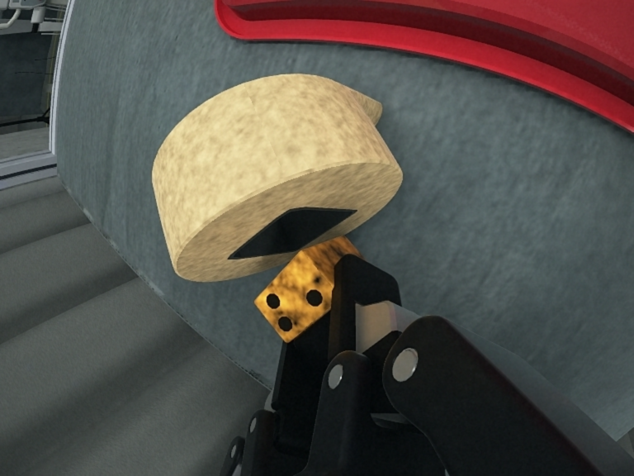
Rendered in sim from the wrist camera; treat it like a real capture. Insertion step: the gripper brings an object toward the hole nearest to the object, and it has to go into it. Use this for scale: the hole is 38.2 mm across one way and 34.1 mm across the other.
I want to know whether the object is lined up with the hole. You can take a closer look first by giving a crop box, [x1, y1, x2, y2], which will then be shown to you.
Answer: [130, 90, 410, 370]
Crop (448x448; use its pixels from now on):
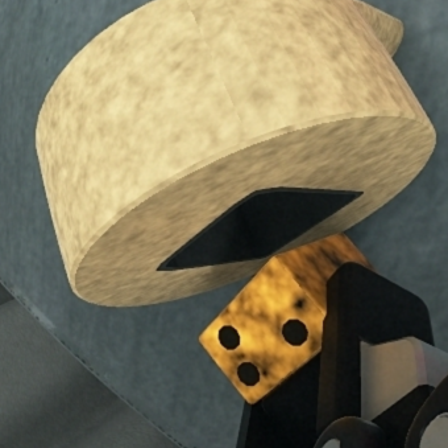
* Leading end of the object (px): (273, 281)
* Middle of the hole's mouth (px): (262, 230)
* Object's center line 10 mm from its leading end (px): (302, 316)
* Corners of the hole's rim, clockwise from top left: (158, 270), (258, 190), (358, 194), (265, 256)
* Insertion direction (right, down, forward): [-0.40, -0.88, 0.23]
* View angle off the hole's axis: 74.2°
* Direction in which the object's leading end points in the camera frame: [-0.64, -0.74, 0.21]
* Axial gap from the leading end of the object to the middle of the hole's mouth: 12 mm
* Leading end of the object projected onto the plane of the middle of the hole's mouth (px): (252, 233)
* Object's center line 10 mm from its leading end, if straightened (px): (291, 322)
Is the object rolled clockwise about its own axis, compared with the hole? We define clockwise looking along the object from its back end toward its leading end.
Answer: Yes
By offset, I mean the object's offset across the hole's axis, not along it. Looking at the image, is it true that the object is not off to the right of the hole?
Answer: Yes
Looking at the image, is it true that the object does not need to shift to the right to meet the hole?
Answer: No
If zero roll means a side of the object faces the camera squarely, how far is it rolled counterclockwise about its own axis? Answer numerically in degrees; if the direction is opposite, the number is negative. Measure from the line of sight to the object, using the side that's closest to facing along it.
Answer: 31.9
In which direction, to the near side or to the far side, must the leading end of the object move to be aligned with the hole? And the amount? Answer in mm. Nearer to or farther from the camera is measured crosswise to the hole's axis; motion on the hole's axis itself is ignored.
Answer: Far side, 1 mm
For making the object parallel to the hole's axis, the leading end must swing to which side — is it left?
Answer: No
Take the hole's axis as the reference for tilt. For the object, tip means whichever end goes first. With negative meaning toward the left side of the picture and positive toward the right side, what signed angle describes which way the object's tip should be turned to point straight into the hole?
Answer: +15.9°
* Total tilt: 15.9°
